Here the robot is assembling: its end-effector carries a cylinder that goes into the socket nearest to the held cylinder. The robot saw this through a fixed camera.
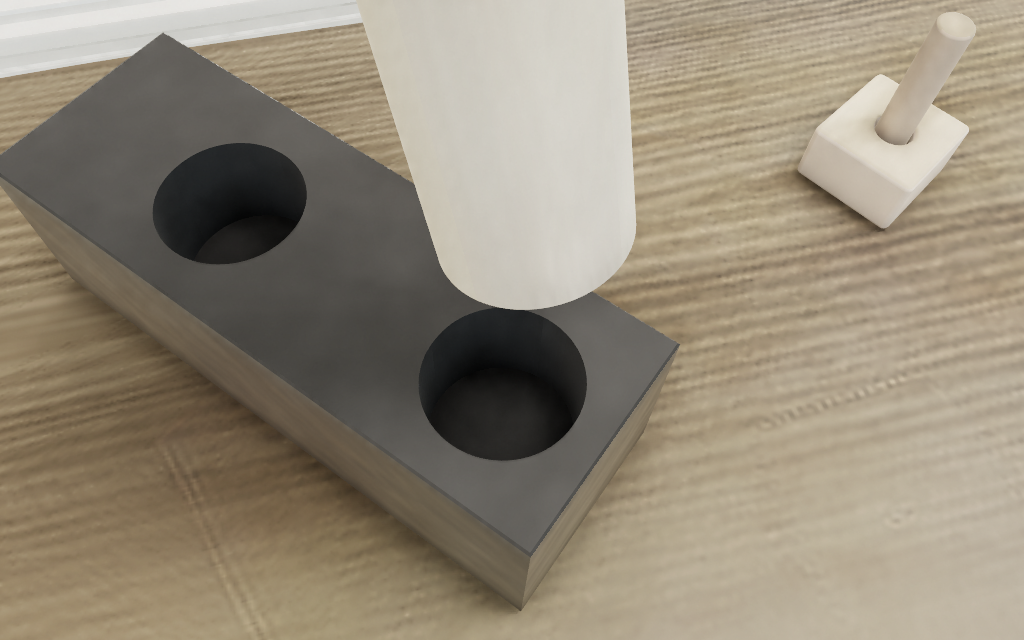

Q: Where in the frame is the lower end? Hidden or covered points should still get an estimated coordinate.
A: (535, 231)
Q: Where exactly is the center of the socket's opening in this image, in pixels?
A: (502, 380)
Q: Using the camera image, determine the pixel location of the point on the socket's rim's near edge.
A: (497, 460)
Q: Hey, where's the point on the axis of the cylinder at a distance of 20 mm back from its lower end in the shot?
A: (513, 124)
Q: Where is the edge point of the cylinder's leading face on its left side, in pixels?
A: (437, 237)
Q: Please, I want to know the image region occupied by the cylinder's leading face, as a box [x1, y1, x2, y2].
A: [437, 161, 636, 310]
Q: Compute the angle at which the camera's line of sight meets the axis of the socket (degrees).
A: 26
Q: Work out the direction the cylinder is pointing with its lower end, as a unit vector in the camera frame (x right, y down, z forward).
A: [0.16, 0.60, 0.78]
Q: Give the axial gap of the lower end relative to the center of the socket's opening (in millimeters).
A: 37.5
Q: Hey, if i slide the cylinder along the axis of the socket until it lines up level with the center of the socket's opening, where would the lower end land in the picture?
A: (524, 350)
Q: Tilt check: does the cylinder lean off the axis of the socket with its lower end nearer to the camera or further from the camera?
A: nearer
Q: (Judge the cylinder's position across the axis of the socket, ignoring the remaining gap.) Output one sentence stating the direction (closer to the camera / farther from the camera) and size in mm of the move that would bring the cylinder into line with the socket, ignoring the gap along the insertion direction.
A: Move it 6.5 mm closer to the camera.
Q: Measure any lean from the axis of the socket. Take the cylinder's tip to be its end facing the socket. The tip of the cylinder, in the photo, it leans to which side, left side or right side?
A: right
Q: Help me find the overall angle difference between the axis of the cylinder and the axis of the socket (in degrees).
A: 13
